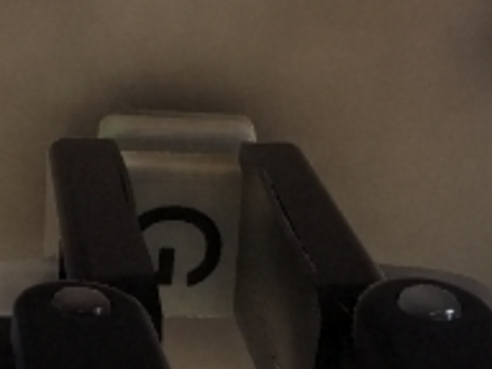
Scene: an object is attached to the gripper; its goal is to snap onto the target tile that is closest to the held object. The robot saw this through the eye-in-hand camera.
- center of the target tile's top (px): (174,204)
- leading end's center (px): (161,224)
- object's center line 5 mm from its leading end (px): (167,245)
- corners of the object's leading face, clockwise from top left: (85,148), (248,153), (234,298), (76,294)
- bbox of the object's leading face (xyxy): [76, 148, 248, 298]
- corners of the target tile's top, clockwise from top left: (101,128), (259,136), (246,278), (92,269)
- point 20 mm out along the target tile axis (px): (192,285)
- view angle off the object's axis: 29 degrees
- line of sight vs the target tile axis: 27 degrees
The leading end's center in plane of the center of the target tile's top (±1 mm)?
no
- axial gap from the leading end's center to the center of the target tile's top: 7.9 mm
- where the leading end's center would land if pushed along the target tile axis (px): (155,195)
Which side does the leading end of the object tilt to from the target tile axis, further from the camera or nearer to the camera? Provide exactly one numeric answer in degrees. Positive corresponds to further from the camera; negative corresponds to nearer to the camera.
-2
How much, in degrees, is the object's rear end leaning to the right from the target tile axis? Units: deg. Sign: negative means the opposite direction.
3
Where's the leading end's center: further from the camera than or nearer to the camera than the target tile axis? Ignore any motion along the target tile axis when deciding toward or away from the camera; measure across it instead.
nearer
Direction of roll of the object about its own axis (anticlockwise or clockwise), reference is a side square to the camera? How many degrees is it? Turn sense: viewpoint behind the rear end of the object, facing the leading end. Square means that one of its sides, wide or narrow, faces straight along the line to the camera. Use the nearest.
clockwise, 20 degrees
